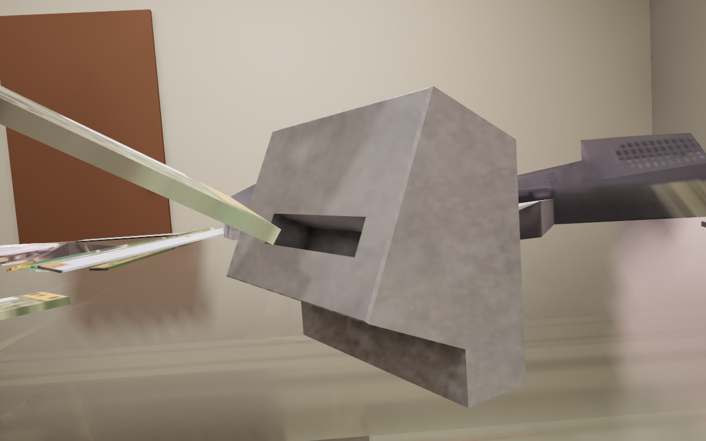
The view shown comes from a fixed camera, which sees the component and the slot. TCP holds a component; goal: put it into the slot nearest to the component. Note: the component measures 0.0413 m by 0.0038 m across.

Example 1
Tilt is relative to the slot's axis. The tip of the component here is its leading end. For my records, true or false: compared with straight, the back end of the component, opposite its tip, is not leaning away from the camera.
True

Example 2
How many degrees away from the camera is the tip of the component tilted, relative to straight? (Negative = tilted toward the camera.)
2°

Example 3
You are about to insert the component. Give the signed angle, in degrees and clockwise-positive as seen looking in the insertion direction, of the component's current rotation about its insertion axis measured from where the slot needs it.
+12°

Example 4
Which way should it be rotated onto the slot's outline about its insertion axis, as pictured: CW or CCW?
CCW

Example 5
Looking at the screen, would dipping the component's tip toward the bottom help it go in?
No

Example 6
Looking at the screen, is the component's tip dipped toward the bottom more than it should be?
Yes

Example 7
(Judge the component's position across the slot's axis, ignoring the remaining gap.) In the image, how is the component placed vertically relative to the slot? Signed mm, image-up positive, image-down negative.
-1.4 mm

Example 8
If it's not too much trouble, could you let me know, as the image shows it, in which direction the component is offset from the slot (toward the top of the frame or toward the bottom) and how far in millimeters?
Toward the bottom of the frame, 1.4 mm

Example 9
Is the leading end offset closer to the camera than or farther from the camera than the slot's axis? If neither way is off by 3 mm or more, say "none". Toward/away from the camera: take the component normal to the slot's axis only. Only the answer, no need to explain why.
Farther

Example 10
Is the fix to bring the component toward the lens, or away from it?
Toward the lens, 7.5 mm.

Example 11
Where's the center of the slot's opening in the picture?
(308, 232)

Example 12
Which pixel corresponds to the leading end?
(246, 215)

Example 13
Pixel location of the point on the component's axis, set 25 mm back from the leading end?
(151, 171)

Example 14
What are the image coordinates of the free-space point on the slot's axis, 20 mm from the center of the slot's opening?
(236, 206)

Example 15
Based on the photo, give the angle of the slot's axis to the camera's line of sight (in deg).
62

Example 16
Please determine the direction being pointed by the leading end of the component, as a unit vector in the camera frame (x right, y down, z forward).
[0.73, 0.39, 0.55]

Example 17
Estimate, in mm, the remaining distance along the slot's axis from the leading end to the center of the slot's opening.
14.1 mm

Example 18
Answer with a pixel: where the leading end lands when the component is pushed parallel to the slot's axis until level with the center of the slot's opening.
(293, 232)
